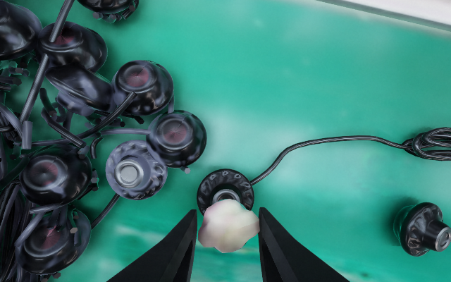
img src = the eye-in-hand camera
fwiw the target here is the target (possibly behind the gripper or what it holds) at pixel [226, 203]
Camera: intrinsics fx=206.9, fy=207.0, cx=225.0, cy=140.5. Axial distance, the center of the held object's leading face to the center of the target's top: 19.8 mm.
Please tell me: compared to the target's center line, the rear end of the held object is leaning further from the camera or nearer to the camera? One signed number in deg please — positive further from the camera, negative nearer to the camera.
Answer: -4
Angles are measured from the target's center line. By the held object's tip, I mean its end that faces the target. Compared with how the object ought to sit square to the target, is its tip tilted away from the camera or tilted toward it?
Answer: Away from the camera
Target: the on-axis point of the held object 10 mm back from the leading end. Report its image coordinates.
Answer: (227, 229)
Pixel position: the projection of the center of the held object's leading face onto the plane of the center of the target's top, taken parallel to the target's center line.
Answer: (226, 209)
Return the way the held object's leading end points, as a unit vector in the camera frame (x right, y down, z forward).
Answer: [0.03, 0.04, 1.00]
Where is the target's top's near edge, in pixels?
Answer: (224, 188)
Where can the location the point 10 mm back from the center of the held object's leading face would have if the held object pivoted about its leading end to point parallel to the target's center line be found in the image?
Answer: (228, 230)
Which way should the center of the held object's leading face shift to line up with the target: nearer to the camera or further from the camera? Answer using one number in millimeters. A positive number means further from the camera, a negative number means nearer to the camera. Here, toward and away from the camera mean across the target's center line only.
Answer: -4.0
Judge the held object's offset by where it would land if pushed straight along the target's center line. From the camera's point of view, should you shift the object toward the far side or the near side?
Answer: The near side
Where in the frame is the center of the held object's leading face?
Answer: (227, 221)
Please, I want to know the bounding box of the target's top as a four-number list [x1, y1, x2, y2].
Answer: [211, 188, 240, 217]
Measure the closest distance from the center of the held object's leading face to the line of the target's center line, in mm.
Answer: 4.0
